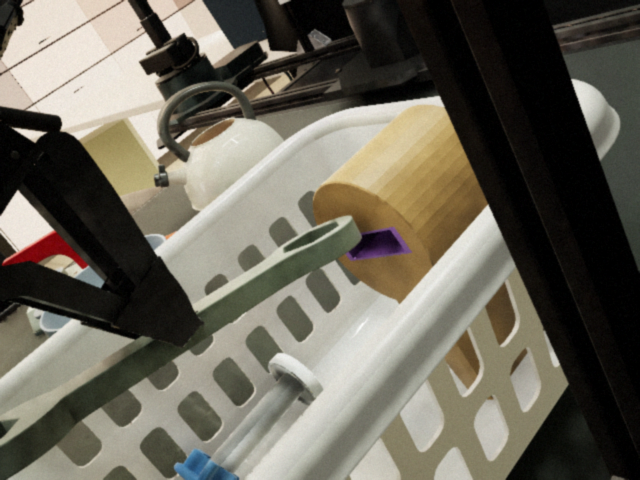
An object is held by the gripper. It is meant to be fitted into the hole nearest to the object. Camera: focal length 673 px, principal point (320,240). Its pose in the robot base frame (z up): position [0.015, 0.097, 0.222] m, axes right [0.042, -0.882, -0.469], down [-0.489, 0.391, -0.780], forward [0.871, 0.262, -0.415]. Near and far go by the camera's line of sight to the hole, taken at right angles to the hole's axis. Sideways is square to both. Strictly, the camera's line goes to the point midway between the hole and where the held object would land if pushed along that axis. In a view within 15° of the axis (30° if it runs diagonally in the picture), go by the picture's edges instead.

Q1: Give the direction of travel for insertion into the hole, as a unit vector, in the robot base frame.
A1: [0.72, -0.70, 0.00]
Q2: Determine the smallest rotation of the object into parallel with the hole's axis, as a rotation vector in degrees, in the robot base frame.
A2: [-7, -8, 2]
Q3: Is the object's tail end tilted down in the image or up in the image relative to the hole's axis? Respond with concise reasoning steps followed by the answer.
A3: Leading end at (349,225)
50 mm back along its center line: (253,286)
If it were straight, that would be at (267,306)
The difference has a component of 23.3 px up in the image
At about 2.62 px/mm, that's 23.3 / 2.62 = 8.9 mm
Its tail end leans asin(8.9 / 50) = 10° that way, so its leading end points down in the image
Final answer: Up
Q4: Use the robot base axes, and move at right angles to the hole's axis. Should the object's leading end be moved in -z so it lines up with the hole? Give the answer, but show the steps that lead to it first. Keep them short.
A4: Move down in the image ≈ 12.1 mm, along [-0.35, -0.36, -0.87]
Move away from the camera ≈ 3.7 mm, along [0.61, 0.62, -0.50]
z: 12.1 × -0.87 + 3.7 × -0.5 = -12.4 mm
Final answer: Yes
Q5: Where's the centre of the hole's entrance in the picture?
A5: (370,245)
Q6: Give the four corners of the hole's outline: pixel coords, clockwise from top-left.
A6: (339,239), (390,229), (405,251), (353,258)
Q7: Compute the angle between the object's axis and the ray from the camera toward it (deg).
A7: 59°
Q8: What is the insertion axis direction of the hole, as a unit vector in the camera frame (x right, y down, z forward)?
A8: [0.65, -0.62, 0.44]
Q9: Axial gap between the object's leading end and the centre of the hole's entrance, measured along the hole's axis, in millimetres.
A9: 2.8 mm
